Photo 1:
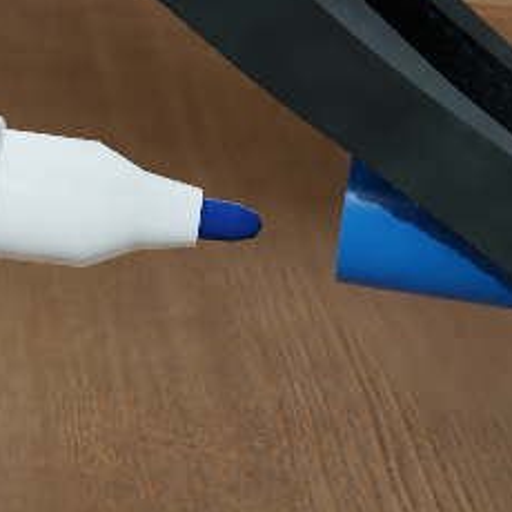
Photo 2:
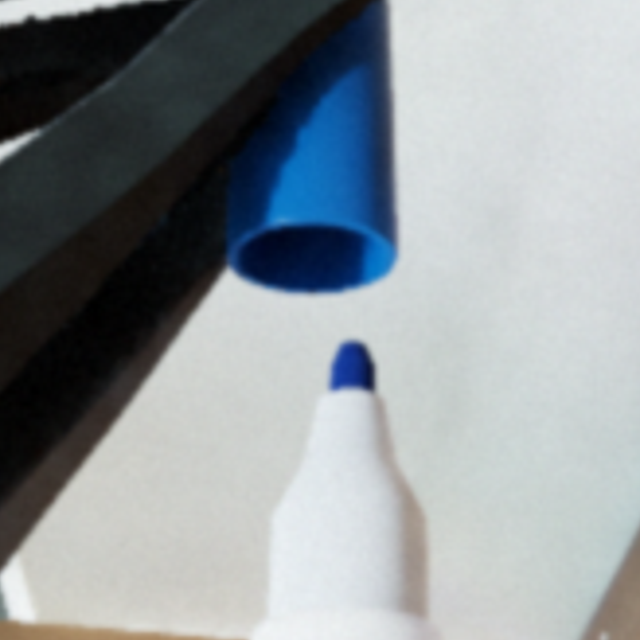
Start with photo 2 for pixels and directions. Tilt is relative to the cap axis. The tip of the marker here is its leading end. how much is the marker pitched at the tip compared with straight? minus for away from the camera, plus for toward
-8°
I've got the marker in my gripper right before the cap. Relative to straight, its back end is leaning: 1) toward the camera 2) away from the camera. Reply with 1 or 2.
1
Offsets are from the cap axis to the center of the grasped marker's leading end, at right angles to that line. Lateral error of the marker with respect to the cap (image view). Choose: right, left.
Right
